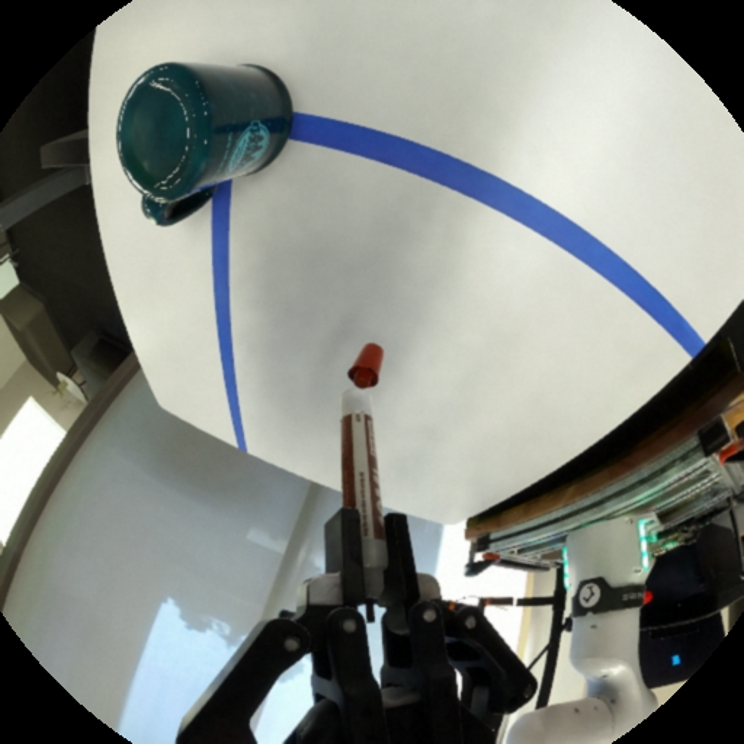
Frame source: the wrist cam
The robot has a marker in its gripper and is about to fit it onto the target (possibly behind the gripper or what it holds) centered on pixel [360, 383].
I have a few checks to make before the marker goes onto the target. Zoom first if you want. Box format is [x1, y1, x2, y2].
[280, 360, 430, 510]
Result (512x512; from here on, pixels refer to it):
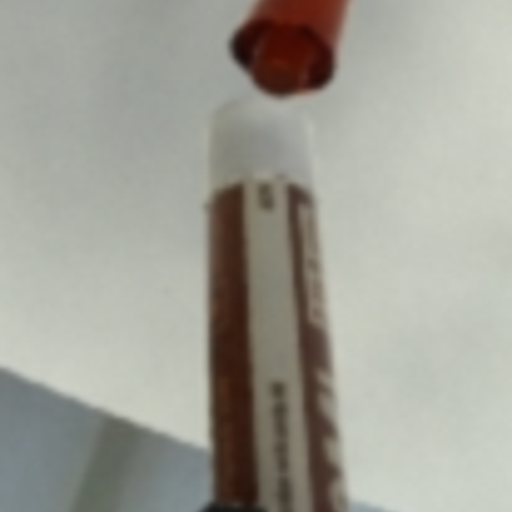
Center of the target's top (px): (274, 80)
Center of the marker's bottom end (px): (258, 132)
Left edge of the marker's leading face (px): (204, 124)
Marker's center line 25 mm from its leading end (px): (264, 256)
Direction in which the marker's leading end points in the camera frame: [-0.08, -0.67, 0.74]
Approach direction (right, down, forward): [0.25, -0.69, 0.68]
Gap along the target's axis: 9.1 mm
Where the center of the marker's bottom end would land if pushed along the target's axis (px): (273, 92)
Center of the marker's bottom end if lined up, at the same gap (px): (259, 120)

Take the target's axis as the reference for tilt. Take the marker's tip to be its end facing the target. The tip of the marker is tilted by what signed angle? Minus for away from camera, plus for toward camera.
-8°

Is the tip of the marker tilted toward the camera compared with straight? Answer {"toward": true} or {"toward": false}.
{"toward": false}

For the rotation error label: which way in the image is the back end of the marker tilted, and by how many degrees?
Right, 17°

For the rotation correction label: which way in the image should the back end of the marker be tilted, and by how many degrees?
Left, 17°
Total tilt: 19 deg
